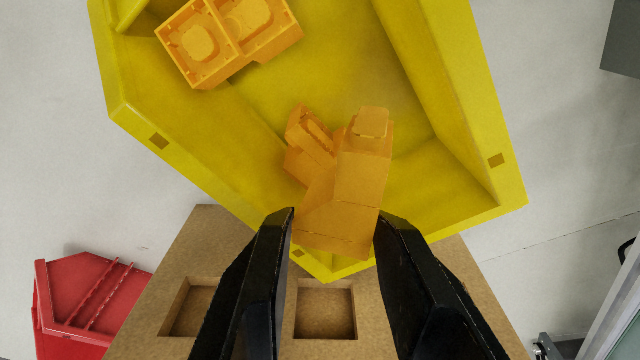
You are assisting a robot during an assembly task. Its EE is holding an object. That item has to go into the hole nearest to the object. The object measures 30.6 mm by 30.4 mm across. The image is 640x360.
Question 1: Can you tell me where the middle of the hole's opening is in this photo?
x=324, y=305
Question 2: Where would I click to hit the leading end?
x=336, y=225
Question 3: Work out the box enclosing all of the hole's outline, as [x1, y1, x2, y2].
[291, 278, 358, 340]
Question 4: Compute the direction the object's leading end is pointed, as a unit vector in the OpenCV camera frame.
[-0.03, 0.81, 0.59]
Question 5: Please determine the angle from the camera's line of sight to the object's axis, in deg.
44 degrees
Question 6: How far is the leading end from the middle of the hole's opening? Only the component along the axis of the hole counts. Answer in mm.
69.2 mm
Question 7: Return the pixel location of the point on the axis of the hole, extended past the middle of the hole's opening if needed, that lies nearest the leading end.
x=328, y=227
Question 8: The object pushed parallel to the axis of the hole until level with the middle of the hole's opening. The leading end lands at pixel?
x=330, y=303
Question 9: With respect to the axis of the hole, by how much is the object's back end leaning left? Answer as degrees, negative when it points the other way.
-1
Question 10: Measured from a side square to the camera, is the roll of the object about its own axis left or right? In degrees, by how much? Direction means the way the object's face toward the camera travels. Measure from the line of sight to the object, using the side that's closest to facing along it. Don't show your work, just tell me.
left, 8 degrees
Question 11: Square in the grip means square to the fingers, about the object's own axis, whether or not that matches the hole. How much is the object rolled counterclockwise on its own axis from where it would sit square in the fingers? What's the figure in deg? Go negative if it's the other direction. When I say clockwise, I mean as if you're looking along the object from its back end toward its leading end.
-16
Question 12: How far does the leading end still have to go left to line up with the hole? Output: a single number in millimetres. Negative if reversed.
3.4
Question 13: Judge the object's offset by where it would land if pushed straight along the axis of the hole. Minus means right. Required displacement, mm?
3.4 mm
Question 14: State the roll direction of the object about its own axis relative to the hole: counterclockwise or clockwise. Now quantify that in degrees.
clockwise, 14 degrees
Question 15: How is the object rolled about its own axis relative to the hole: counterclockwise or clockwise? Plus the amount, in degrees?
clockwise, 14 degrees
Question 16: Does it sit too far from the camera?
Yes.
